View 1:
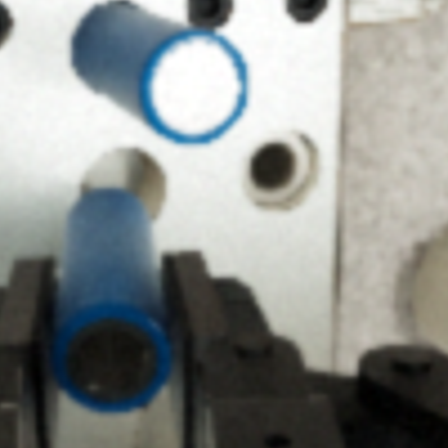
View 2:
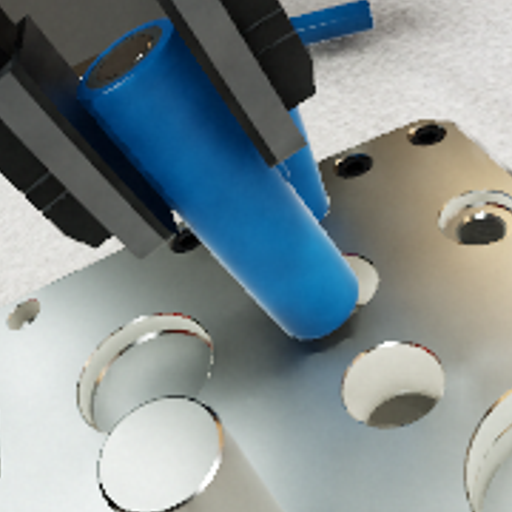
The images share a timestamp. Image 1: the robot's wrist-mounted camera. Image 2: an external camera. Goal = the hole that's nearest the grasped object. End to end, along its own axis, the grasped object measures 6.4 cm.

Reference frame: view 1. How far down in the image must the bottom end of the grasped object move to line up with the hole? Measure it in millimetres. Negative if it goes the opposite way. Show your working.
Leading end at [108, 227], hole at [123, 192]
Gap along the axis ≈ 3.3 mm
Pushed straight in, it lands at [104, 223]
Its miss has a component of 29.6 px down in the image
Scale that way ≈ 4.55 px/mm
Offset = 29.6 / 4.55 = 6.5 mm
Answer: -6.5
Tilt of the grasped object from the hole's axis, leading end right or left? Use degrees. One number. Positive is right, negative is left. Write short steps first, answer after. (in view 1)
Leading end at [108, 227]
50 mm back along its center line: [110, 324]
If it were straight, that would be at [185, 316]
The difference has a component of 72.5 px left
At about 5.98 px/mm, that's 72.5 / 5.98 = 12.1 mm
Its rear end leans asin(12.1 / 50) = 14° that way, so its leading end points right
Answer: 14
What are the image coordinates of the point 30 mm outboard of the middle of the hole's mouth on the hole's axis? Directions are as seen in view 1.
[167, 234]
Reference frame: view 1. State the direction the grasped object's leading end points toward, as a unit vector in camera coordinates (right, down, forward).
[0.01, -0.35, 0.94]
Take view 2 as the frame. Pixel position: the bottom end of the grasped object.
[319, 302]
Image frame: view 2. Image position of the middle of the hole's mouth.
[333, 285]
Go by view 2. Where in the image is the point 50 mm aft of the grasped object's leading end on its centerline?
[173, 121]
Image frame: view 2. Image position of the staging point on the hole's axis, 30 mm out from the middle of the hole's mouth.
[295, 170]
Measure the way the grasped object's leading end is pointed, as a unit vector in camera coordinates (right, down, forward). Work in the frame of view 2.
[0.36, 0.60, 0.72]
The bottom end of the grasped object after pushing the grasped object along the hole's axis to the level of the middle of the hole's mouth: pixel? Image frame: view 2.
[324, 313]
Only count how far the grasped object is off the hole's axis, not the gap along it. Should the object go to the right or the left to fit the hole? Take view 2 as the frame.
It should go to the right.
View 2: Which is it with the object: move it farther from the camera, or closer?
Move it farther from the camera, 6.8 mm.
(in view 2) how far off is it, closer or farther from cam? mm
closer, 6.8 mm
